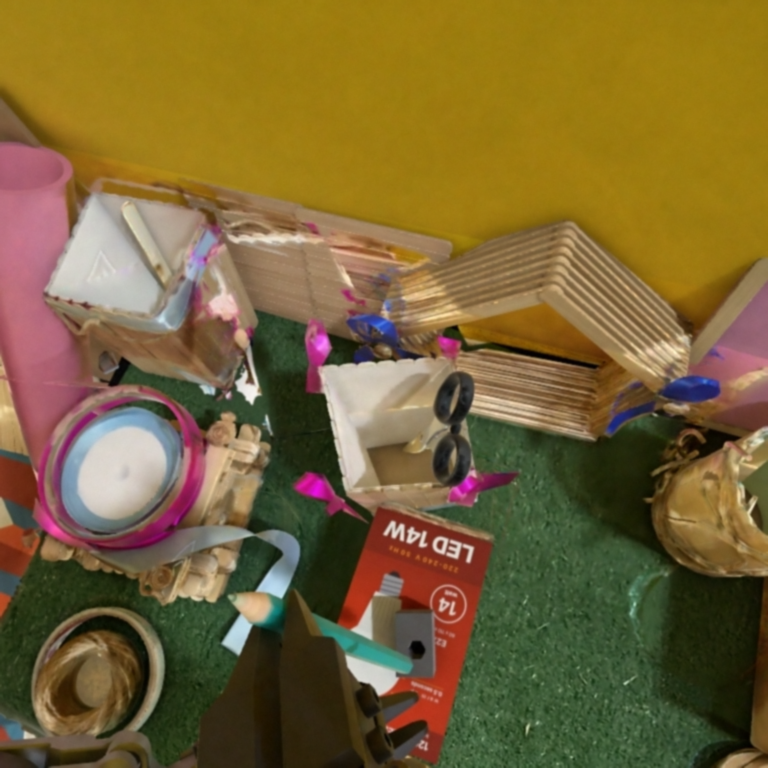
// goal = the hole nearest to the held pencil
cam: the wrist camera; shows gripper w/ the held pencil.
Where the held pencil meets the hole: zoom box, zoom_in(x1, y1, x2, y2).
zoom_in(370, 600, 470, 700)
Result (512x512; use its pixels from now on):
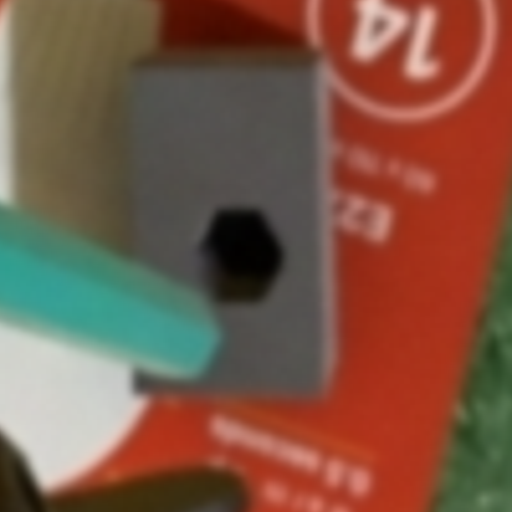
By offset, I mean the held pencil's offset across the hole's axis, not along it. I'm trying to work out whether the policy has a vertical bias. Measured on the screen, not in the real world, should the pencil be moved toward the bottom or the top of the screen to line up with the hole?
Top
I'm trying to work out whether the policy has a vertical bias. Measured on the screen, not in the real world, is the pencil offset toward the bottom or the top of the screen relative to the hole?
Bottom
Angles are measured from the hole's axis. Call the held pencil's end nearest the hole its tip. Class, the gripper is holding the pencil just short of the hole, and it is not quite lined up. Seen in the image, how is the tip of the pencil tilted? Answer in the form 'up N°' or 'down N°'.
down 12°
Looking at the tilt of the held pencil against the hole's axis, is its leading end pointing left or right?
right
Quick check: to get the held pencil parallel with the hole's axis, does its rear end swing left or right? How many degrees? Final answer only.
right, 7 degrees
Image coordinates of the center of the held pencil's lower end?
[180, 334]
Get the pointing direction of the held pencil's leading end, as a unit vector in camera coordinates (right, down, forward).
[0.24, 0.48, 0.84]
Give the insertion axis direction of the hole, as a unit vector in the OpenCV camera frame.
[0.12, 0.30, 0.95]
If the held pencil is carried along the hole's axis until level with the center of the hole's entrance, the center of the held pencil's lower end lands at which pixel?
[209, 287]
